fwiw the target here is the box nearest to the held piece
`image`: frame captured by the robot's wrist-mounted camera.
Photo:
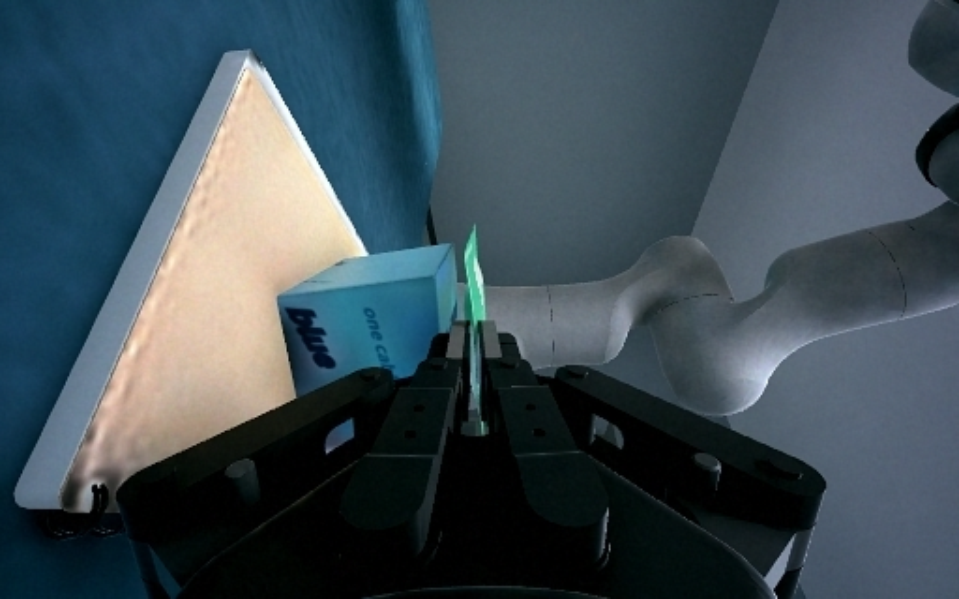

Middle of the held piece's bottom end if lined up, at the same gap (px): (466, 327)
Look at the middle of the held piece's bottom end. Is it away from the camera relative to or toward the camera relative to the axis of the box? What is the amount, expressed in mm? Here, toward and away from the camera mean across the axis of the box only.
Hard to tell from this view: somewhere between 22 mm toward and 8 mm away. I'd look again from closer, or from another side.
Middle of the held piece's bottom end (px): (466, 328)
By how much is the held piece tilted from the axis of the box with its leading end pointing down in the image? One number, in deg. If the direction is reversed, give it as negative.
0
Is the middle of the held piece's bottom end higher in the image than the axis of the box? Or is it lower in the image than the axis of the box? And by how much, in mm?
0 mm
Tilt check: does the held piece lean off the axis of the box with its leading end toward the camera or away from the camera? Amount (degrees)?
1 degree toward
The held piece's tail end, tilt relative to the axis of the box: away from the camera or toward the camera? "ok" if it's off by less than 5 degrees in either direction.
ok
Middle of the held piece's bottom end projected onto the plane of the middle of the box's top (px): (453, 329)
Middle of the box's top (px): (453, 328)
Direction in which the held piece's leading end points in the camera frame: [-1.00, 0.06, 0.05]
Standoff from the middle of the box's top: 7 mm
